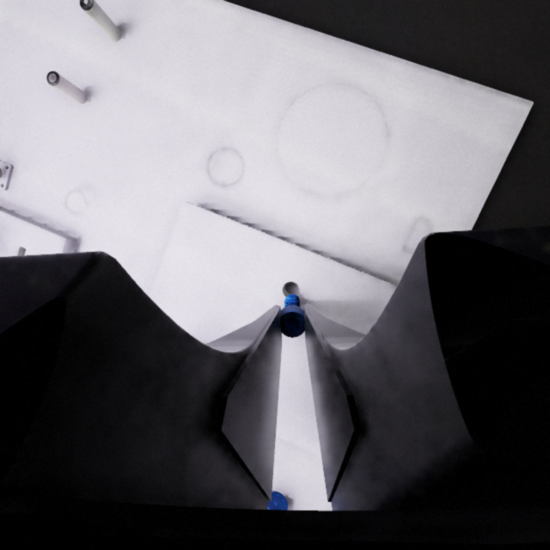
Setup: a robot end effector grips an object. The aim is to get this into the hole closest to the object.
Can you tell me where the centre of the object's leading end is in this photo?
(292, 300)
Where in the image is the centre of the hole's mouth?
(291, 290)
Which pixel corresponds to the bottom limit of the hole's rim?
(291, 298)
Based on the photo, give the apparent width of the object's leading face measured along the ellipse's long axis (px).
15
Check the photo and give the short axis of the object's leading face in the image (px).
14
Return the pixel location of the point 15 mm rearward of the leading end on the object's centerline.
(292, 312)
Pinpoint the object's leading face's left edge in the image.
(284, 300)
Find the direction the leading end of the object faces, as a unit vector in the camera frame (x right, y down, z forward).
[0.06, -0.29, 0.96]
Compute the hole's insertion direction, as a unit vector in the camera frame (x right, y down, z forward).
[0.12, -0.09, 0.99]
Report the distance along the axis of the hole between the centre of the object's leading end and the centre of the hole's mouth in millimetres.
Can't tell exactly from nearly end-on: about 0 to 5 mm. A look from the side would help.
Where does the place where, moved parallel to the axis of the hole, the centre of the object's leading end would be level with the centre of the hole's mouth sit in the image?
(292, 300)
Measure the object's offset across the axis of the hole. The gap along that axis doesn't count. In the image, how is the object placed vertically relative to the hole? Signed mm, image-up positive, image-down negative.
-5 mm
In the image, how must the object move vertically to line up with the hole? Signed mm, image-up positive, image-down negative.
+5 mm
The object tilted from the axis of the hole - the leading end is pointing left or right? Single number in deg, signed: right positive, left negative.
-3
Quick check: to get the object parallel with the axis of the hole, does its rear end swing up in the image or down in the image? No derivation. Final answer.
up
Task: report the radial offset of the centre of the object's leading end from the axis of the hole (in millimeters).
6
